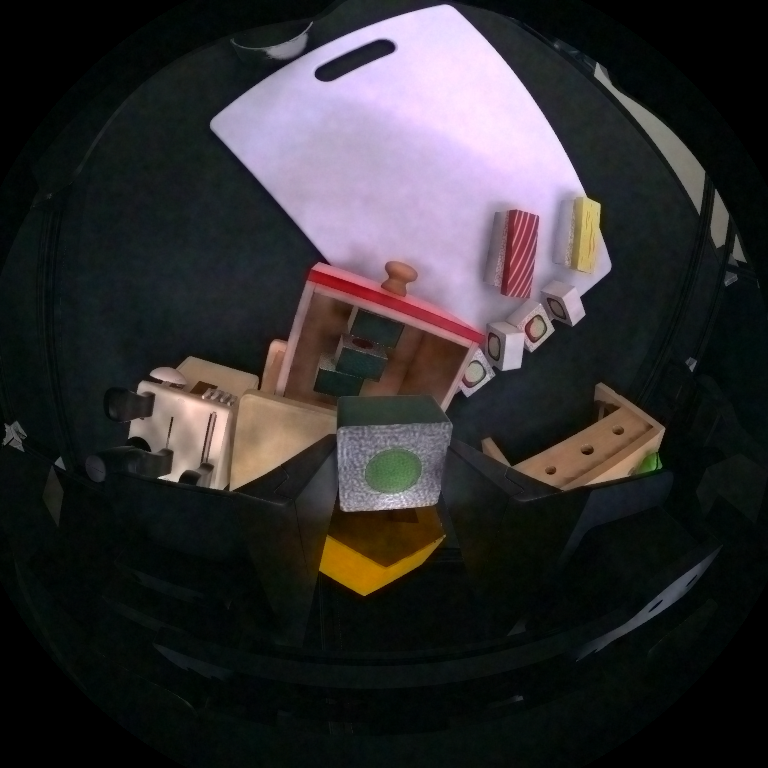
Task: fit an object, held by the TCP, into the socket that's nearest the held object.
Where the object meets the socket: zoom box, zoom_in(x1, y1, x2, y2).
zoom_in(240, 400, 480, 640)
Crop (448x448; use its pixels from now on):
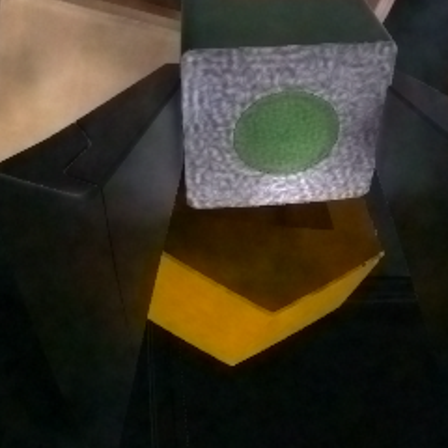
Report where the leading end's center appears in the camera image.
[272, 169]
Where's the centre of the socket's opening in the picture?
[249, 182]
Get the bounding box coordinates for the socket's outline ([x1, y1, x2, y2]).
[169, 131, 334, 231]
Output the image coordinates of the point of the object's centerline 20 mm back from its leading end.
[276, 93]
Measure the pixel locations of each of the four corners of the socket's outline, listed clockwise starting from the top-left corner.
[169, 131], [312, 157], [334, 231], [170, 210]
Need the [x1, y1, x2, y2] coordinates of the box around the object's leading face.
[186, 133, 367, 210]
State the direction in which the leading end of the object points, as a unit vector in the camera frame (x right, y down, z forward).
[-0.03, 0.93, 0.37]
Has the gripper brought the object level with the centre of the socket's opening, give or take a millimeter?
no
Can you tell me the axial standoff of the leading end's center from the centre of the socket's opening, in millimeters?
15.9 mm
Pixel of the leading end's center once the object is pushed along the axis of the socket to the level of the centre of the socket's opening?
[247, 215]
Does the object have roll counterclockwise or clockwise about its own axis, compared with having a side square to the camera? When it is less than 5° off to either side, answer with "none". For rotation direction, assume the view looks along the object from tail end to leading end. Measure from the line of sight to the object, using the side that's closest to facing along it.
counterclockwise
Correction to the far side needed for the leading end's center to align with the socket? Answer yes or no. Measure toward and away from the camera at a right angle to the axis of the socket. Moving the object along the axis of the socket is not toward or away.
yes
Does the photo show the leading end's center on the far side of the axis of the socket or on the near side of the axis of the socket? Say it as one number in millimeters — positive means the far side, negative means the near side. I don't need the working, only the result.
-10.7
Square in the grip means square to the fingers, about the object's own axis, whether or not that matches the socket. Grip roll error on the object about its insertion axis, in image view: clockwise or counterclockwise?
counterclockwise
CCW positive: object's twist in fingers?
+6°
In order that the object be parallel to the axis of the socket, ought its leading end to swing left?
yes
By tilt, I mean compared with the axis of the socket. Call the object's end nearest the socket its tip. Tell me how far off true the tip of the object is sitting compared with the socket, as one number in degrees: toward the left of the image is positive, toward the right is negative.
-18°
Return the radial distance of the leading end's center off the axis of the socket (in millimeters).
11.2 mm
